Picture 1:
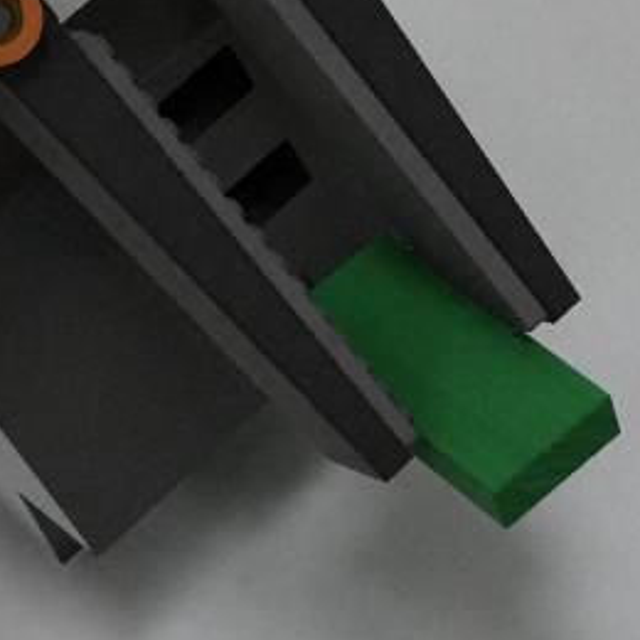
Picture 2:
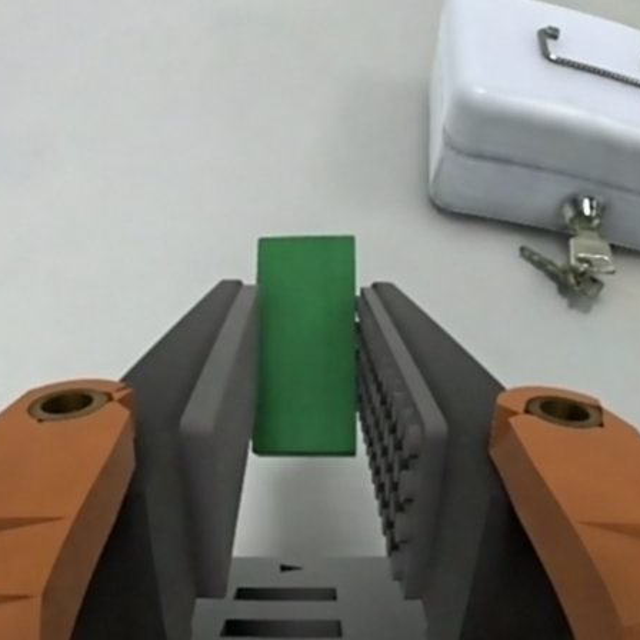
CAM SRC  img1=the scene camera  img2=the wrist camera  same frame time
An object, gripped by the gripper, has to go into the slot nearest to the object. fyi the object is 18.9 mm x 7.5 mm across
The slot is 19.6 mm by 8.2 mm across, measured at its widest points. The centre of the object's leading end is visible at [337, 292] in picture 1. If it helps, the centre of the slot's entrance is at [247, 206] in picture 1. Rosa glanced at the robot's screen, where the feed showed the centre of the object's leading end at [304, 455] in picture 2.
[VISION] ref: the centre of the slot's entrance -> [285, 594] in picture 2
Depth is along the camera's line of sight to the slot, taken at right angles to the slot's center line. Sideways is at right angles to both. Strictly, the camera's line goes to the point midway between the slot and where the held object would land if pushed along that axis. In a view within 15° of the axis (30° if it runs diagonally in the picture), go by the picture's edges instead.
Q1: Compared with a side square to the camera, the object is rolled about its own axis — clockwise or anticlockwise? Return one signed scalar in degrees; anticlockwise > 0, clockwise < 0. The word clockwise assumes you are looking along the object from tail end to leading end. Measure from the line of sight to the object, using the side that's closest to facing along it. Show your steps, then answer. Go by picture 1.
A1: Across its leading end, its midline runs from [280, 337] to [392, 247]
Square to the camera, that would run from [291, 351] to [382, 232]
So it's rolled about 21° clockwise
Answer: -21
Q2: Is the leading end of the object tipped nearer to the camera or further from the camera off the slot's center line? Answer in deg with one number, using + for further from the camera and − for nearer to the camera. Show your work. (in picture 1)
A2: If it were straight, the object would be seen about 41° from end-on
It's seen about 51° from end-on
Its tail end leans 51 - 41 = 10° further from the camera, so its leading end points nearer to the camera
Answer: -10
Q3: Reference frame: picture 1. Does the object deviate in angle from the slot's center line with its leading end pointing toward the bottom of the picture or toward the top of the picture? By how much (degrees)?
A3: 5 deg up
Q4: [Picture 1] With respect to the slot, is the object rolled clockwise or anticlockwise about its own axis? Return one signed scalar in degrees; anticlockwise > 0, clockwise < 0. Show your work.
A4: Across its leading end, its midline runs from [280, 337] to [392, 247]
Matched to the slot, that would run from [282, 341] to [391, 243]
So it's rolled about 5° clockwise
Answer: -5
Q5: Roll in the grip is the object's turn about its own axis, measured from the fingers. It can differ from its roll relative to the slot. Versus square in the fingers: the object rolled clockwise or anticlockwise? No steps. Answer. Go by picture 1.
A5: clockwise
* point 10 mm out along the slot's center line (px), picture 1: [287, 230]
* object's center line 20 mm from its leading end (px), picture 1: [437, 369]
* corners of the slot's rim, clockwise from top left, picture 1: [180, 233], [287, 137], [313, 179], [207, 274]
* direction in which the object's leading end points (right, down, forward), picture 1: [-0.60, -0.47, 0.65]
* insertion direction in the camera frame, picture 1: [-0.53, -0.33, 0.78]
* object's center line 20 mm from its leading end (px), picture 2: [306, 350]
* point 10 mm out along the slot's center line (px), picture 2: [285, 543]
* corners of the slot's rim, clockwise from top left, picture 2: [236, 587], [335, 587], [337, 600], [232, 600]
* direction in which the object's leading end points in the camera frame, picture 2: [-0.01, 1.00, -0.10]
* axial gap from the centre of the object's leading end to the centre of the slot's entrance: 26.6 mm
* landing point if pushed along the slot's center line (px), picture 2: [305, 594]
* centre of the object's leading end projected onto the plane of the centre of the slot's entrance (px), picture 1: [226, 224]
